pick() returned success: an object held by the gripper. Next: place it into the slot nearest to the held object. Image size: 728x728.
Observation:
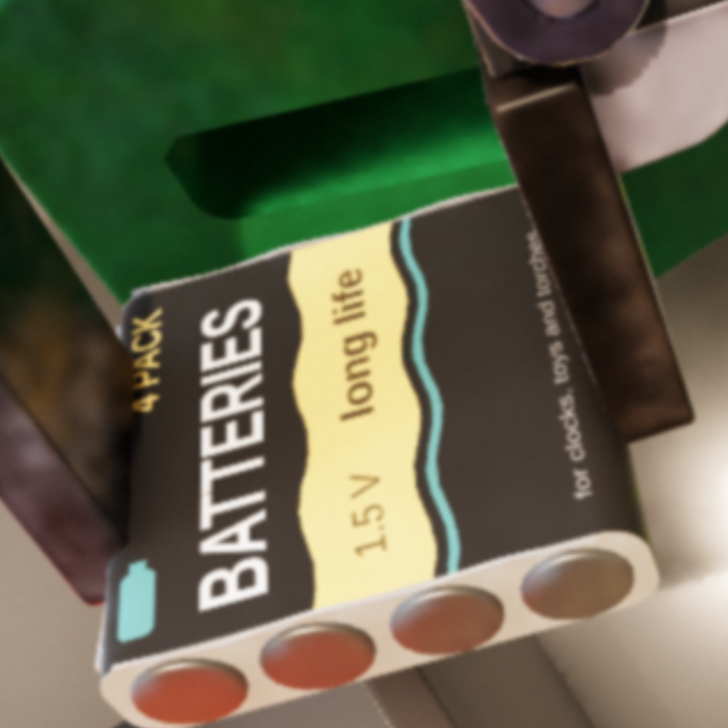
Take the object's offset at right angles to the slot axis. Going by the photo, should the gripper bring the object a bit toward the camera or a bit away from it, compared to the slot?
A bit toward the camera, 3.9 mm.
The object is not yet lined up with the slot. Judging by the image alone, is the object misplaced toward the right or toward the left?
Toward the left
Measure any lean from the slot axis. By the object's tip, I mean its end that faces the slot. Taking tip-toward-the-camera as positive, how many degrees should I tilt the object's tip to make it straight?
7 degrees
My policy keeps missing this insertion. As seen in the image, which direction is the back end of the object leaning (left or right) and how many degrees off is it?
Right, 3 degrees
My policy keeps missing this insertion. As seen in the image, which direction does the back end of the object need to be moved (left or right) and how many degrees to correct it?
Left, 3 degrees
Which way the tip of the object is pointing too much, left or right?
It points too much to the left.
